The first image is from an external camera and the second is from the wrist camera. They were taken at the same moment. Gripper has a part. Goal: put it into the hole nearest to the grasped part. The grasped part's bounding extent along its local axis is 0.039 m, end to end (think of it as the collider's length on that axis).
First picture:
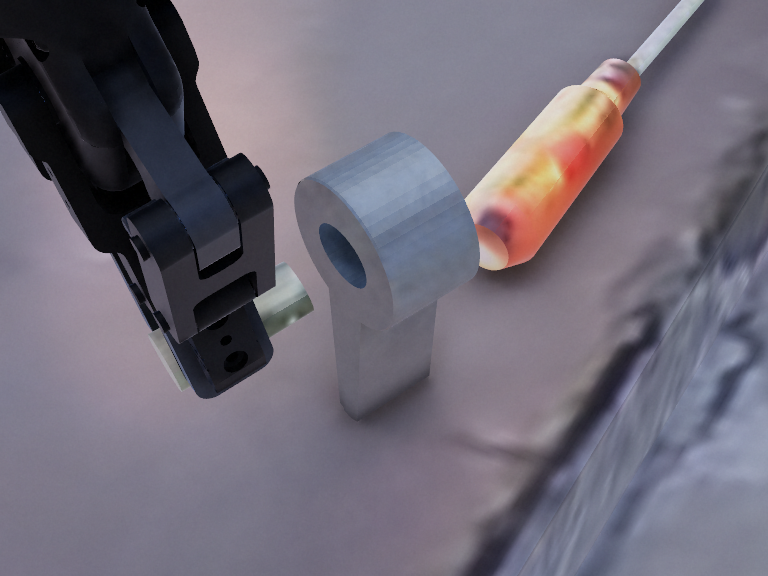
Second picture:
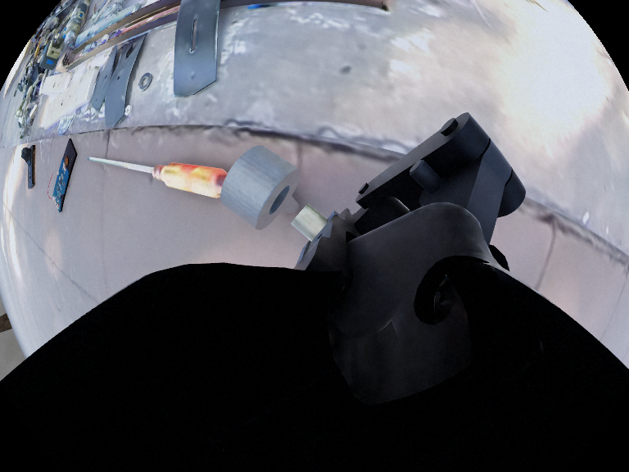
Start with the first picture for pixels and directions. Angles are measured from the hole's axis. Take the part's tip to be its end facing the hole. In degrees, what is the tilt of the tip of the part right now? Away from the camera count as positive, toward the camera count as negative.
-9.7°

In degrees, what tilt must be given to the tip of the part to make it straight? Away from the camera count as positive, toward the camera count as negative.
+9.7°

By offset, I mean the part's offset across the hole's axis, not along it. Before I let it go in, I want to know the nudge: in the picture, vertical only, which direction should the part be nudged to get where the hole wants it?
Up

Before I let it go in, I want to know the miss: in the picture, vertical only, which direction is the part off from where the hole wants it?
Down

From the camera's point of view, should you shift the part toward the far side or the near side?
The near side
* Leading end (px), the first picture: (298,286)
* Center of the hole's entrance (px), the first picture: (342,255)
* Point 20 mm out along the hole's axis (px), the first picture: (278,292)
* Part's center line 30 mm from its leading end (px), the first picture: (195,344)
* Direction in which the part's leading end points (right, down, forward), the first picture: [0.85, -0.49, 0.21]
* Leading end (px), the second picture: (299,213)
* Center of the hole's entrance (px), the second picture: (279,200)
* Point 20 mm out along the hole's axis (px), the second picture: (306,218)
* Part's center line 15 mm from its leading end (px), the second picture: (318,229)
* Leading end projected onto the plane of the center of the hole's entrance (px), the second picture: (280,200)
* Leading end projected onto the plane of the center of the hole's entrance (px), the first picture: (343,260)
